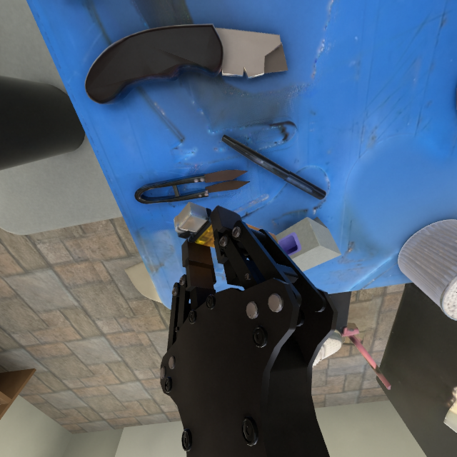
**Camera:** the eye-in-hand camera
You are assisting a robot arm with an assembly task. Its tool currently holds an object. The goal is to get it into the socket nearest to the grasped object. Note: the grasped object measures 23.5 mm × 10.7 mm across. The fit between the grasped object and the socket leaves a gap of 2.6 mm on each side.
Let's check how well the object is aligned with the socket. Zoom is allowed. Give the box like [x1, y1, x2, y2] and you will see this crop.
[130, 150, 330, 350]
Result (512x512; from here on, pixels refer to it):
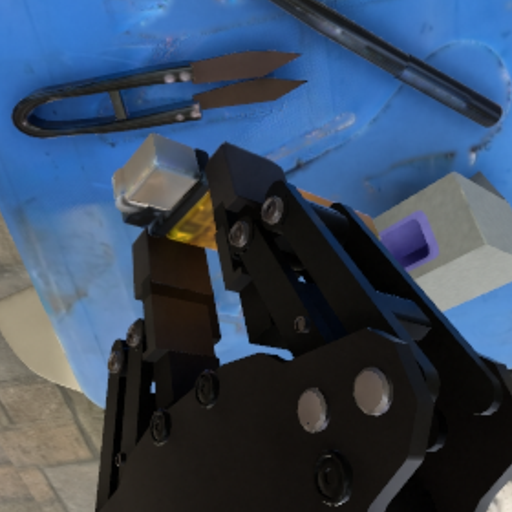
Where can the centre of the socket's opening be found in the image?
(391, 252)
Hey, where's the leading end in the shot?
(351, 248)
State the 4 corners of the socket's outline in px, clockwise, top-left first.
(356, 250), (416, 216), (431, 254), (368, 287)
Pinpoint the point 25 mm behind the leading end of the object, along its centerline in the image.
(297, 231)
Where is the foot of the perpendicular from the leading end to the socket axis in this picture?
(333, 232)
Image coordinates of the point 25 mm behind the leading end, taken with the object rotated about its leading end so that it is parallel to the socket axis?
(299, 232)
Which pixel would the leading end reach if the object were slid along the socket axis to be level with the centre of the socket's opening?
(410, 266)
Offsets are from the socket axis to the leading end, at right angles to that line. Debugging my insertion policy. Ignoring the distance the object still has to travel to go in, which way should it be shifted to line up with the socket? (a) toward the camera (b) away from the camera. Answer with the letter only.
b
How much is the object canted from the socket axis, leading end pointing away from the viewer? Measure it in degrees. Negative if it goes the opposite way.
-2
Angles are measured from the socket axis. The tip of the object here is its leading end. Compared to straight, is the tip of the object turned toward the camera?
Yes
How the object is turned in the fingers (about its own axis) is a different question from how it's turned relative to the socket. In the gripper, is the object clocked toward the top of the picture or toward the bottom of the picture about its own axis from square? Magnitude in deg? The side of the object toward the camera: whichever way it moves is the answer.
2° down
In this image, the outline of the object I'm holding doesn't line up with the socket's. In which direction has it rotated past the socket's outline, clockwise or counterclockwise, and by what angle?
Counterclockwise, 6°.
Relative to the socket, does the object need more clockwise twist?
Yes.
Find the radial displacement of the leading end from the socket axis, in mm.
9.7
